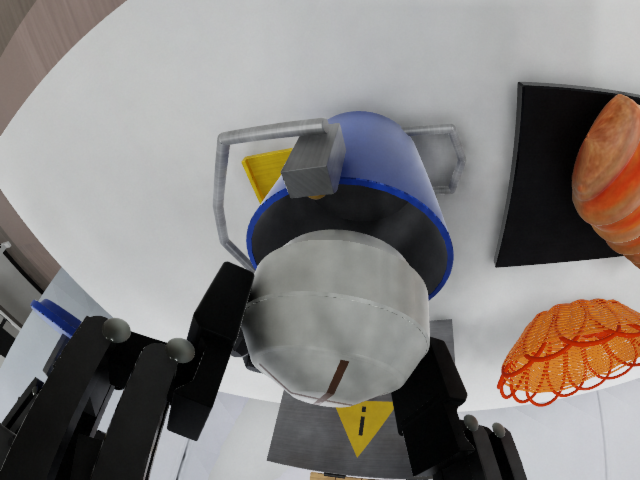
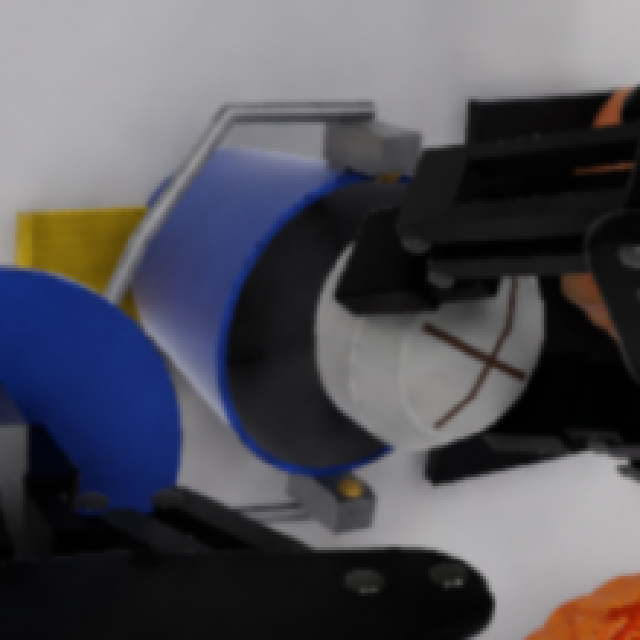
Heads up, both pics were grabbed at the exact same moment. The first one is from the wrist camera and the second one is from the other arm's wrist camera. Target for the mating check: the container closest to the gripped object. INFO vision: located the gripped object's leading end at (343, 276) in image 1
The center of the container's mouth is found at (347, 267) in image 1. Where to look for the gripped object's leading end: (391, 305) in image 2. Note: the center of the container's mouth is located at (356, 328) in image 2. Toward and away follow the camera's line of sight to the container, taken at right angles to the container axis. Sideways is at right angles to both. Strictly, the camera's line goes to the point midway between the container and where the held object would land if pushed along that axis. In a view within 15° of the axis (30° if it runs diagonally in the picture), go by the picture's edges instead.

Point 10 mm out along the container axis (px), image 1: (343, 293)
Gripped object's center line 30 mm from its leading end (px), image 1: (325, 382)
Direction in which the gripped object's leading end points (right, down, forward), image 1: [0.17, -0.72, 0.67]
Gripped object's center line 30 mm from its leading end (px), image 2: (478, 354)
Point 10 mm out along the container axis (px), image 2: (382, 343)
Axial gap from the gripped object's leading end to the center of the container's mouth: 9.6 mm
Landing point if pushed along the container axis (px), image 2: (366, 292)
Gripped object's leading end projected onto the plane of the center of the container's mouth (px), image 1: (347, 250)

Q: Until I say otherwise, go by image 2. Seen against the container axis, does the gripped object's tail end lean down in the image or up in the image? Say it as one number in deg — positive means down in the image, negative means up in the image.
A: 1

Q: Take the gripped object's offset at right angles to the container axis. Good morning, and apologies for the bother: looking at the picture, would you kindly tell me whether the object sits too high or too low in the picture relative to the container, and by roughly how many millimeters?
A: Too high, by 7.4 mm

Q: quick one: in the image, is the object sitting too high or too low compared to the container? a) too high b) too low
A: a

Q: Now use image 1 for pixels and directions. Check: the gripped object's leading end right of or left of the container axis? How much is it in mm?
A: Left, 0.8 mm
